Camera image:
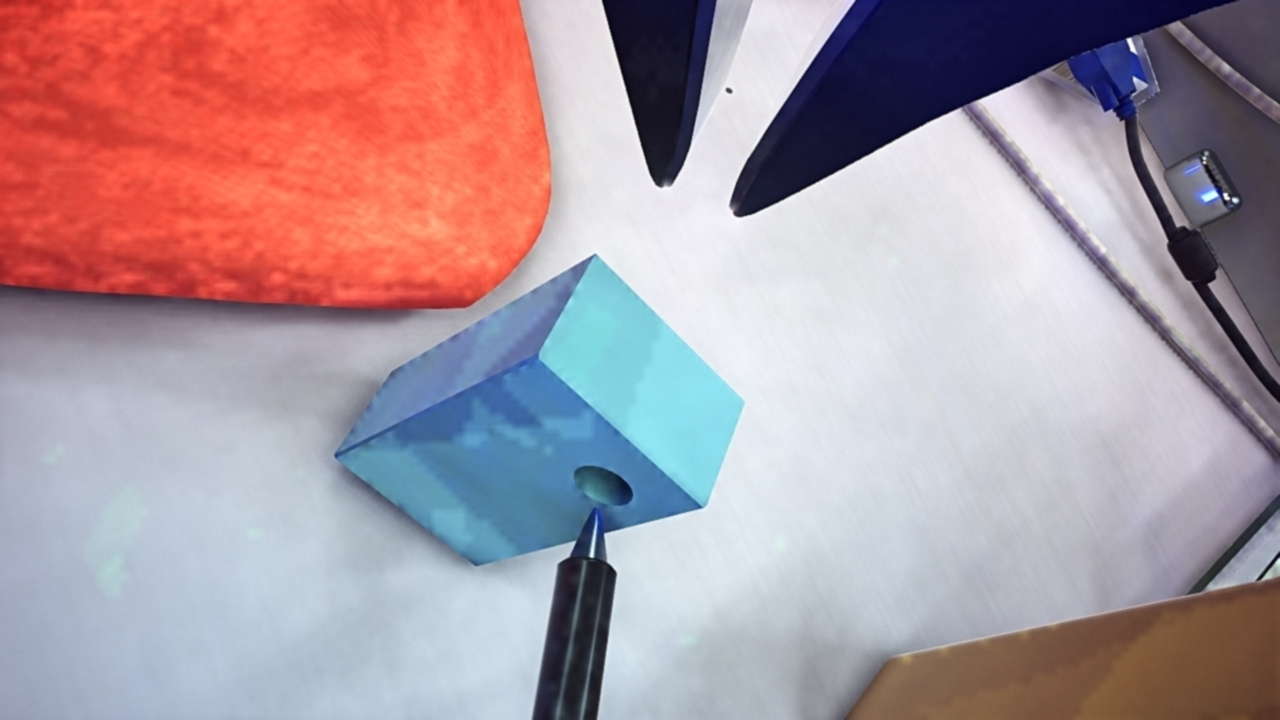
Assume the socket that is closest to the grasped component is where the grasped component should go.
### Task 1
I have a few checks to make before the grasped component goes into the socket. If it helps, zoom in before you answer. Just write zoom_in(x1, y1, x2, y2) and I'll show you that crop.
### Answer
zoom_in(410, 380, 750, 720)
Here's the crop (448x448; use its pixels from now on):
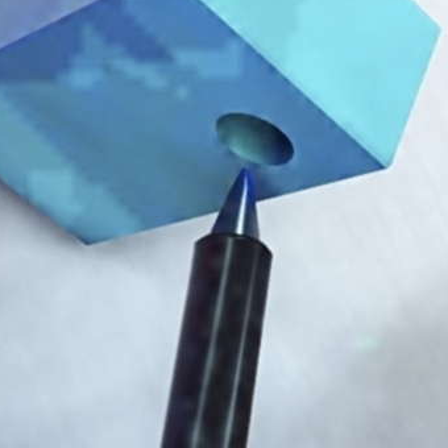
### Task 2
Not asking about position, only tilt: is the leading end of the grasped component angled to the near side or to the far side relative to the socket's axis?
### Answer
near side
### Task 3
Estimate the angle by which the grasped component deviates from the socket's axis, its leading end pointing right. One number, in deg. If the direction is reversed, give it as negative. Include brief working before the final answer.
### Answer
Leading end at (245, 169)
30 mm back along its center line: (208, 410)
If it were straight, that would be at (148, 381)
The difference has a component of 67.7 px right
At about 8.67 px/mm, that's 67.7 / 8.67 = 7.8 mm
Its tail end leans asin(7.8 / 30) = 15° that way, so its leading end points left
So: -15
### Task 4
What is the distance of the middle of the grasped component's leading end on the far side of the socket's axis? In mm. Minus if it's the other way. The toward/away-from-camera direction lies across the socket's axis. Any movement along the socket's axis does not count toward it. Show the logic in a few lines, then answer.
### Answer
Leading end at (245, 169), socket at (254, 139)
Gap along the axis ≈ 1.8 mm
Pushed straight in, it lands at (250, 158)
Its miss has a component of 18.4 px to the far side
Scale that way ≈ 3.95 px/mm
Offset = 18.4 / 3.95 = 4.7 mm
So: 4.7
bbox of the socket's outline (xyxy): [215, 112, 293, 165]
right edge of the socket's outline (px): (292, 157)
